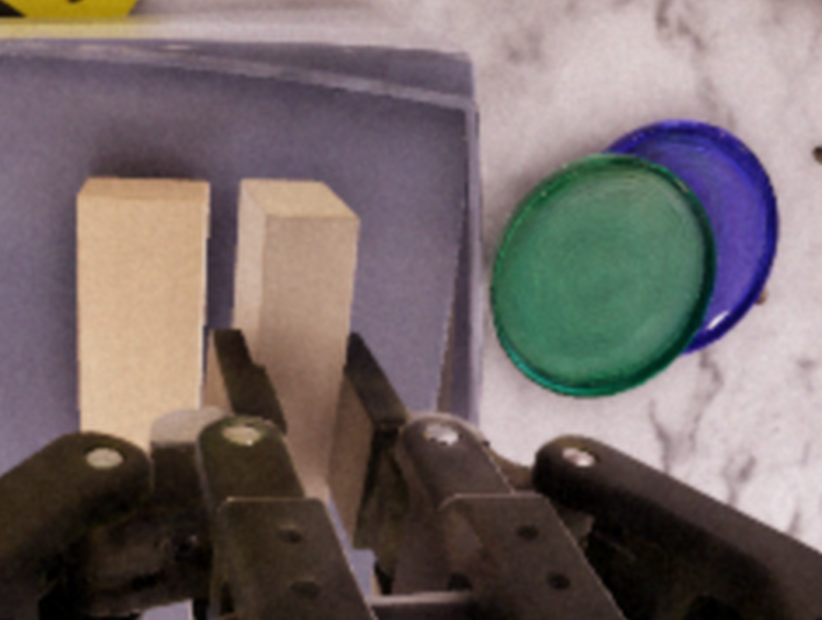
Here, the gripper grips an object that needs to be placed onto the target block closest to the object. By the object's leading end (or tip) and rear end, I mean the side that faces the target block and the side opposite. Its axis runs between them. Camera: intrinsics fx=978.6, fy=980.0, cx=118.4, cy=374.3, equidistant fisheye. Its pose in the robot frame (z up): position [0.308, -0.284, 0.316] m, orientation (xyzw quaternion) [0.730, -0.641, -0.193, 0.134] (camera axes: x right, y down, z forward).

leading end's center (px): [267, 380]
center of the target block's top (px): [139, 373]
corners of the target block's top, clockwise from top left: [74, 194], [209, 199], [194, 527], [80, 520]
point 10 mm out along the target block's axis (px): [134, 396]
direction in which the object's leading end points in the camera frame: [-0.03, -0.39, 0.92]
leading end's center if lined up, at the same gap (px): [130, 415]
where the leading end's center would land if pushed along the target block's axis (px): [265, 340]
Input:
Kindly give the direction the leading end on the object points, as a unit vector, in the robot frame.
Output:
[-0.07, 0.13, -0.99]
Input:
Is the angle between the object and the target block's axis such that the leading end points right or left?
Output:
left
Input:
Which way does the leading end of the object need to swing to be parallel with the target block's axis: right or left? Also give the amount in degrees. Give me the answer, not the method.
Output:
right, 8°
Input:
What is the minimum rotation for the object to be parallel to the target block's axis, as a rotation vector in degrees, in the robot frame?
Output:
[-8, -4, 0]
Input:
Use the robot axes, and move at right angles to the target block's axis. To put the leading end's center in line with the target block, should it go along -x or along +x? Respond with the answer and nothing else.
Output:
-x
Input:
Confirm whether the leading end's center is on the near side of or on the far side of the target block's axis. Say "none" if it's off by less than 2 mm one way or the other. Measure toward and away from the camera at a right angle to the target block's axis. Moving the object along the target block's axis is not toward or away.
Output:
near side
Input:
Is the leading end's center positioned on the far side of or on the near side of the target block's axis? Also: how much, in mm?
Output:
near side, 9.9 mm
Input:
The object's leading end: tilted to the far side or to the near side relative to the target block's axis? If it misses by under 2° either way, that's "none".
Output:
far side
